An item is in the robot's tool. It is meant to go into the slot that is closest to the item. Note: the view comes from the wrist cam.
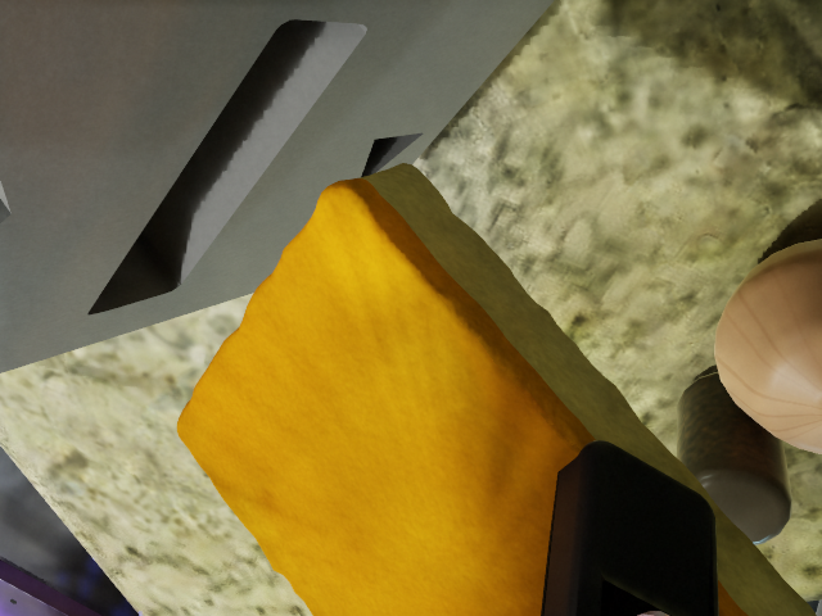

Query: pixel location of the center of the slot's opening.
[219, 180]
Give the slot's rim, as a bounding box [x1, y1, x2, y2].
[85, 19, 373, 317]
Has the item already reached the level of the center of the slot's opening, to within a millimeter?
No
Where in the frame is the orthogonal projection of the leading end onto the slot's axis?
[293, 278]
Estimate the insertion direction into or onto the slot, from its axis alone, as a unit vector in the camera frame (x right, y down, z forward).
[-0.61, -0.77, 0.18]
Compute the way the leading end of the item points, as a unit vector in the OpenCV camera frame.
[-0.64, -0.75, 0.19]
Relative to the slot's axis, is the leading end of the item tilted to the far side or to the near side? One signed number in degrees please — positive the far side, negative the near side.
1
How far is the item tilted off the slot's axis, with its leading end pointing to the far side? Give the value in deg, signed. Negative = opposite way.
1
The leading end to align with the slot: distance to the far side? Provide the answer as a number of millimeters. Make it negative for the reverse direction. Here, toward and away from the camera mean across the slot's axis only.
-2.9
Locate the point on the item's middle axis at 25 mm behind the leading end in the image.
[364, 408]
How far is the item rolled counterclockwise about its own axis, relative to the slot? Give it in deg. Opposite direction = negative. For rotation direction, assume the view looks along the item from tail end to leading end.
5
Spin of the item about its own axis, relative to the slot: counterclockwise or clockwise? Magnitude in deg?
5° counterclockwise
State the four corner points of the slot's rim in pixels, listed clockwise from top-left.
[281, 19], [373, 23], [176, 290], [85, 317]
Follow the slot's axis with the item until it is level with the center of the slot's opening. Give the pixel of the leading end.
[201, 201]
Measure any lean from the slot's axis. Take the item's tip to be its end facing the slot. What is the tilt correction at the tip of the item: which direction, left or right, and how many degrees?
Right, 2°
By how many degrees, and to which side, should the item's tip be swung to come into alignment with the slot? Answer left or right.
2 degrees, right
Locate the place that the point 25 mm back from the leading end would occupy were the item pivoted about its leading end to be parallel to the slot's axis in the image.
[359, 413]
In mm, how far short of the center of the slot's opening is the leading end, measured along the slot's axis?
22.3 mm
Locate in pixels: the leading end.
[273, 298]
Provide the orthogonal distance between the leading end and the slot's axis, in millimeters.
5.6
